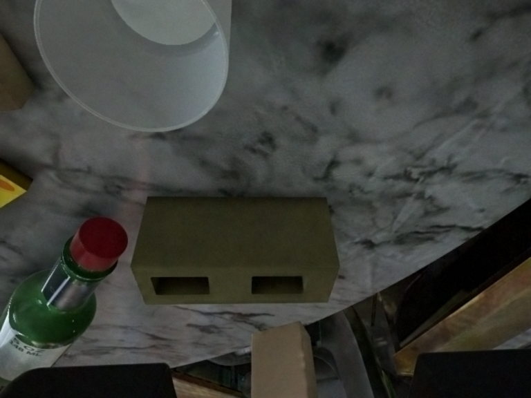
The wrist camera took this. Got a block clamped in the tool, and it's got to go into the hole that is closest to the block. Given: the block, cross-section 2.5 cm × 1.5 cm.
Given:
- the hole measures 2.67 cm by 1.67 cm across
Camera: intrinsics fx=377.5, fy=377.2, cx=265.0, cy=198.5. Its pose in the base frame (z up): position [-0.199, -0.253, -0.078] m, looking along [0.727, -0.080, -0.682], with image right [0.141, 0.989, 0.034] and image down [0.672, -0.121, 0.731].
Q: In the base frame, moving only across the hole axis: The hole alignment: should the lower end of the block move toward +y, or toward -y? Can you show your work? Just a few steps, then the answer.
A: Move to the right ≈ 0.5 mm, along [0.08, 1.00, 0.00]
Move away from the viewer ≈ -14.8 mm, along [1.00, -0.08, 0.00]
y: 0.5 × 1.0 + -14.8 × -0.08 = 1.7 mm
Final answer: +y
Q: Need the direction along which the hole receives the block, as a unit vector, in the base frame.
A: [0.00, 0.00, -1.00]
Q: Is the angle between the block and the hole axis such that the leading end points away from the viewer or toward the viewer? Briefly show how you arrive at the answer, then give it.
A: If it were straight, the block would be seen about 67° from end-on
It's seen about 57° from end-on
Its back end leans 67 - 57 = 10° toward the viewer, so its leading end points away from the viewer
Final answer: away
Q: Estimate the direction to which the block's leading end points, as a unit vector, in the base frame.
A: [0.17, -0.01, -0.99]
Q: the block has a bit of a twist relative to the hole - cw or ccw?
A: ccw
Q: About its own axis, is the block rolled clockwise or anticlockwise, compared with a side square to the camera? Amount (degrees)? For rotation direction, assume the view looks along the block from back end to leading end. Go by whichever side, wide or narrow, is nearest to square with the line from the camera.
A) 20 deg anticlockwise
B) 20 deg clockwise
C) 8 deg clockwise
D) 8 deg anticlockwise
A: A
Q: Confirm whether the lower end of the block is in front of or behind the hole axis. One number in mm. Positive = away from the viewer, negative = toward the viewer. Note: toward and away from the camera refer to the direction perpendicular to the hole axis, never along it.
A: 14.8
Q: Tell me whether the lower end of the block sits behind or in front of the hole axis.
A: behind
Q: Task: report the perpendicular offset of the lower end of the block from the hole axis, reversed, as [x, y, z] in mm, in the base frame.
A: [-14.7, 1.8, 0.0]
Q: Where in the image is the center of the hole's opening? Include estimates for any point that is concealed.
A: (279, 285)
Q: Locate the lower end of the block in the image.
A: (281, 334)
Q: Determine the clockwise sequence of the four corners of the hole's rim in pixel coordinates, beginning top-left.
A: (251, 276), (308, 276), (304, 293), (251, 294)
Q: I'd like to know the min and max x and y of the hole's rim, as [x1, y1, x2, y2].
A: [251, 276, 308, 294]
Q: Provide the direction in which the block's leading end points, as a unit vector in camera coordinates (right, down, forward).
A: [-0.02, -0.61, 0.80]
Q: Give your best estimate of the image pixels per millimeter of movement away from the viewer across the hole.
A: 1.1
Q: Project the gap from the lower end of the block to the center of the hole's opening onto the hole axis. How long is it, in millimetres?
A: 18.3 mm
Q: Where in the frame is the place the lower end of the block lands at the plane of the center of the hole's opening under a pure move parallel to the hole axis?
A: (278, 300)
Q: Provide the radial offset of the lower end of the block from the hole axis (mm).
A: 14.8
